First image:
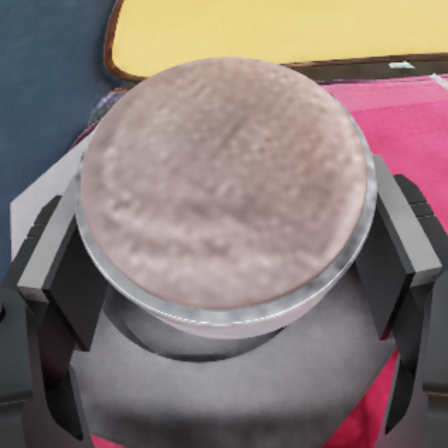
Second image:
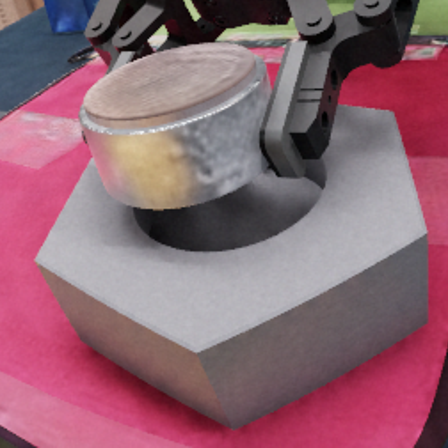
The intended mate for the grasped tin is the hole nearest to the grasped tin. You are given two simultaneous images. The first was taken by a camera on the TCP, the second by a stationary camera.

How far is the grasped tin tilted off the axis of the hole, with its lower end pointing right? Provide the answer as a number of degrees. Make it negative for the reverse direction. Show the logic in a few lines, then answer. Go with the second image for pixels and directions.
Lower end at (191, 155)
20 mm back along its center line: (174, 99)
If it were straight, that would be at (176, 100)
The difference has a component of 1.3 px left
At about 3.32 px/mm, that's 1.3 / 3.32 = 0.4 mm
Its top leans asin(0.4 / 20) = 1° that way, so its lower end points right
=> 1
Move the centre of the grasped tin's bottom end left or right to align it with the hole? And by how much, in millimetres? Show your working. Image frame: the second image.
Lower end at (191, 155), hole at (228, 184)
Gap along the axis ≈ 11.7 mm
Pushed straight in, it lands at (200, 185)
Its miss has a component of 26.6 px left
Scale that way ≈ 3.1 px/mm
Offset = 26.6 / 3.1 = 8.6 mm
=> right, 8.6 mm
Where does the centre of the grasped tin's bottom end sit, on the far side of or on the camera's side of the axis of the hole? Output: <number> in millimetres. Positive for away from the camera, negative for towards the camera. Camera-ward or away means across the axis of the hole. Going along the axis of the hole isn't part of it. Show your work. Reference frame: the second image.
The second image: lower end at (191, 155), hole at (228, 184)
The first image: lower end at (228, 218), hole at (199, 244)
Let g be the gap along the axis, d the offset away from the second image's camera, and s the offset to the right in the second image
s ≈ -8.6 mm
In the second image it looks 11.6 mm out along the axis: 0.82 g + 0.57 d + 0.02 s = 11.6
In the first image it looks 2.8 mm out along the axis: 0.39 g - 0.9 d - 0.17 s = 2.8
Solving: g = 11.8 mm, d = 3.6 mm
=> 3.6
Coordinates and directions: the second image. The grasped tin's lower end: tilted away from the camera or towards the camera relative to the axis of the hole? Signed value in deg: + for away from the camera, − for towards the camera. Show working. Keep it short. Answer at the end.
If it were straight, the grasped tin would be seen about 59° from end-on
It's seen about 62° from end-on
Its top leans 62 - 59 = 3° away from the camera, so its lower end points towards the camera
=> -3
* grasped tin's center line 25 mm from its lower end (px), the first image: (222, 166)
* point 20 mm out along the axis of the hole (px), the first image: (184, 212)
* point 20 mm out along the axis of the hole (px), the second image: (214, 132)
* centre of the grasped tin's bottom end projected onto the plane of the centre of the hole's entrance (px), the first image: (233, 236)
